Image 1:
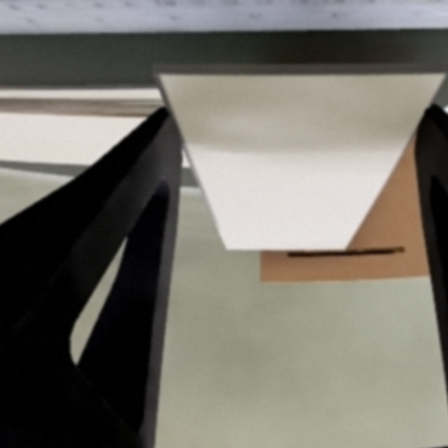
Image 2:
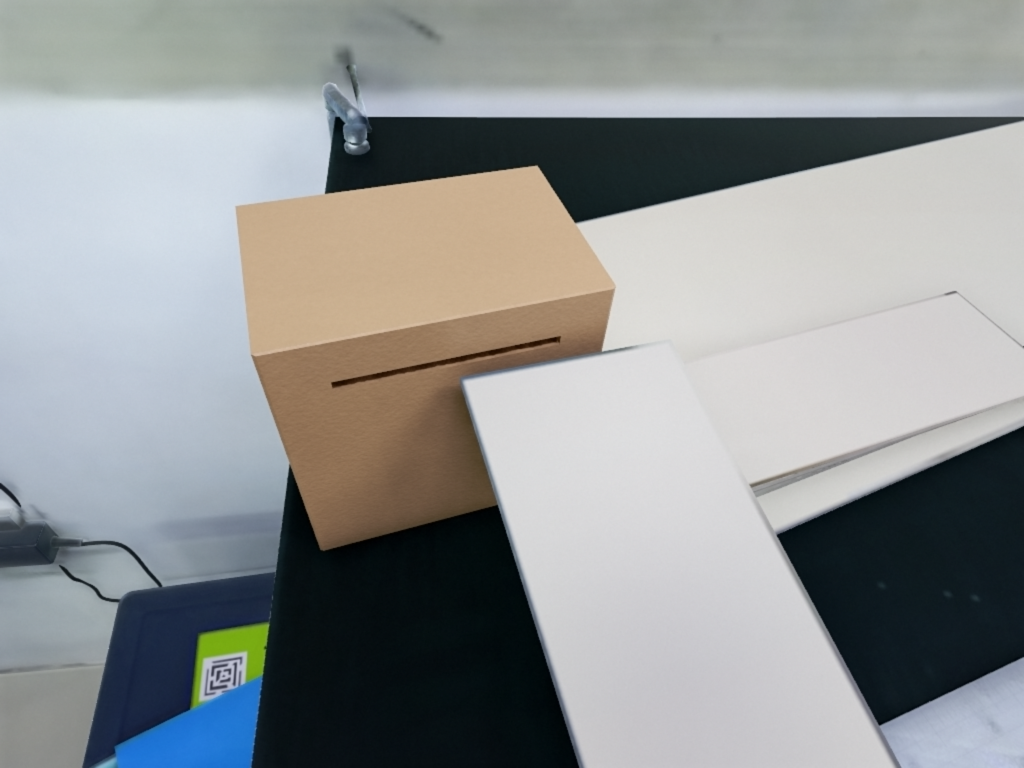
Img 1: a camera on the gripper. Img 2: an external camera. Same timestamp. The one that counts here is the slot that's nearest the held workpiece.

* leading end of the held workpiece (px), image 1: [286, 248]
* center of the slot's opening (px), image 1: [346, 252]
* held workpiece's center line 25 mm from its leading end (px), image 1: [287, 236]
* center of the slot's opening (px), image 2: [451, 362]
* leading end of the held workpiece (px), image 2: [568, 358]
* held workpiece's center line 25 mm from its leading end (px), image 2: [607, 451]
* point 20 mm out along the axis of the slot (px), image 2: [476, 431]
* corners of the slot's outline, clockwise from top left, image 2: [331, 382], [560, 335], [559, 344], [332, 390]
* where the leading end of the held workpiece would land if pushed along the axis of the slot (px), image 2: [561, 346]
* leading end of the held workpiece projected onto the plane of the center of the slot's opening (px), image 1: [286, 248]
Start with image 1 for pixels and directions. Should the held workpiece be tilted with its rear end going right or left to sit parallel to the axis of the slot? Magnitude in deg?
1° left
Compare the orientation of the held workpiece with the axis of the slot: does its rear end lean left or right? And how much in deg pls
1° right
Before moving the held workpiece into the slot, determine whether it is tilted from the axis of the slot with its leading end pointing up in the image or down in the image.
down
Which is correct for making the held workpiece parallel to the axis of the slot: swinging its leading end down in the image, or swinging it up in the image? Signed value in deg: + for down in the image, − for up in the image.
-7
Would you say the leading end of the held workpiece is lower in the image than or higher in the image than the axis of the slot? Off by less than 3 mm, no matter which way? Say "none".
none
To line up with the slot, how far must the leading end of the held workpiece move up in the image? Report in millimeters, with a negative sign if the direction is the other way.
-2
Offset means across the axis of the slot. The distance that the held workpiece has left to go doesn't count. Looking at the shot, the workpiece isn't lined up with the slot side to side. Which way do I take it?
Right
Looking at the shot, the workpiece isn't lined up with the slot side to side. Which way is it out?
Left
